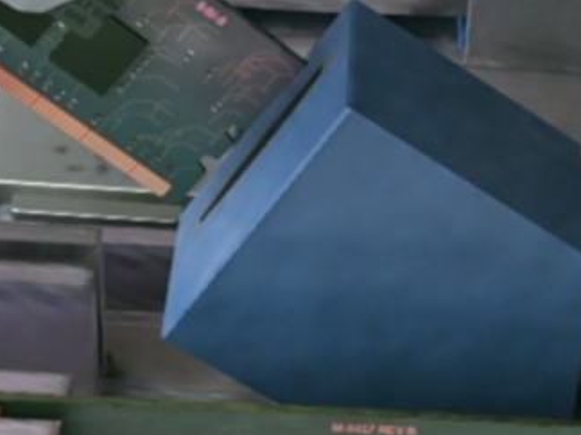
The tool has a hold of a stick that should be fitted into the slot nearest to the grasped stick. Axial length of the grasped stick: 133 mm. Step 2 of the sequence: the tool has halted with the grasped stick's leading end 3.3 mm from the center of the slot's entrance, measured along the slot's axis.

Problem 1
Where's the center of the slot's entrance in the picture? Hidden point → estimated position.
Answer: (259, 147)
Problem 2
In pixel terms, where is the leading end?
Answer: (239, 136)
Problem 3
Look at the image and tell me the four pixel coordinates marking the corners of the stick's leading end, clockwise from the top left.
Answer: (307, 61), (307, 66), (175, 207), (175, 202)
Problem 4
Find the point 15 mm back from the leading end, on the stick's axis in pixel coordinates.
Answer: (155, 75)
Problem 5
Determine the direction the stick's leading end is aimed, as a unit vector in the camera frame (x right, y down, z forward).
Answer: [0.77, 0.52, 0.37]
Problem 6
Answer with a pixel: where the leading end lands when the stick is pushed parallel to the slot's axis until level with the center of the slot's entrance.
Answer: (258, 147)
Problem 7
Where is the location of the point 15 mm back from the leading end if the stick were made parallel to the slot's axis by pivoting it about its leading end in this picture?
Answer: (150, 81)
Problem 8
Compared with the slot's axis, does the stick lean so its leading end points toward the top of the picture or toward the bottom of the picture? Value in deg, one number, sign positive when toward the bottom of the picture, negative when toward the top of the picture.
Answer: +4.0
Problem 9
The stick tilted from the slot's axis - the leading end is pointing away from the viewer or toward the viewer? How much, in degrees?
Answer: 2.3° away
